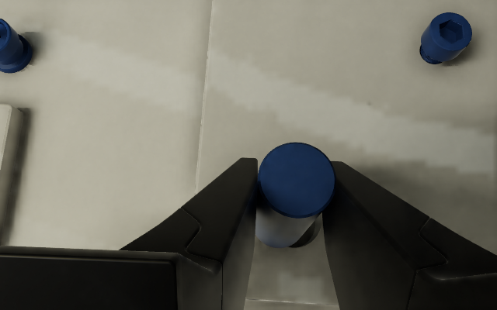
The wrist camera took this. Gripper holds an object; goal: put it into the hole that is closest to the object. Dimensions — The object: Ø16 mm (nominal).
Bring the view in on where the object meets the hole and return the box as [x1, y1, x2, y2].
[170, 110, 340, 280]
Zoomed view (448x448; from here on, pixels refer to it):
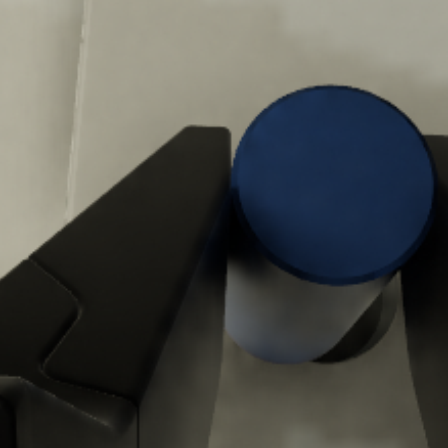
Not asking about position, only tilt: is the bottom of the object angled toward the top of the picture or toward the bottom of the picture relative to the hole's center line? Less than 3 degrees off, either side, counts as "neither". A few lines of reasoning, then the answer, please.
Bottom at [285, 294]
30 mm back along its center line: [311, 236]
If it were straight, that would be at [304, 264]
The difference has a component of 28.3 px toward the top of the picture
At about 10.95 px/mm, that's 28.3 / 10.95 = 2.6 mm
Its top leans asin(2.6 / 30) = 5° that way, so its bottom points toward the bottom of the picture
So: down
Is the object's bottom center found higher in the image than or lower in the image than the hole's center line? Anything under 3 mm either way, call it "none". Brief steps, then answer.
Bottom at [285, 294], hole at [325, 288]
Gap along the axis ≈ 1.3 mm
Pushed straight in, it lands at [284, 295]
Its miss has a component of 7.1 px toward the bottom of the picture
Scale that way ≈ 8.71 px/mm
Offset = 7.1 / 8.71 = 0.8 mm
So: none
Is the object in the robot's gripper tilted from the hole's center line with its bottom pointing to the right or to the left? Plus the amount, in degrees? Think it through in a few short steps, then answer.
Bottom at [285, 294]
30 mm back along its center line: [311, 236]
If it were straight, that would be at [304, 264]
The difference has a component of 6.9 px to the right
At about 10.97 px/mm, that's 6.9 / 10.97 = 0.6 mm
Its top leans asin(0.6 / 30) = 1° that way, so its bottom points to the left
So: 1 degree left
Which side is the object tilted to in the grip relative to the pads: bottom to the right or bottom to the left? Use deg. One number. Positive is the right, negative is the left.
-1
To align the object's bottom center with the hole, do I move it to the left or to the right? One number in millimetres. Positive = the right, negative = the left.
4.8
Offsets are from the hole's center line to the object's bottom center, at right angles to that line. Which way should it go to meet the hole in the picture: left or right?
Right
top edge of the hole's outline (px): [324, 215]
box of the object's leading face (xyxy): [215, 226, 355, 365]
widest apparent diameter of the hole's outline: 147 px
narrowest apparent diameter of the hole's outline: 143 px
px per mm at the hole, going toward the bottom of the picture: 8.7
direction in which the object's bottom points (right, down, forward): [-0.02, 0.31, 0.95]
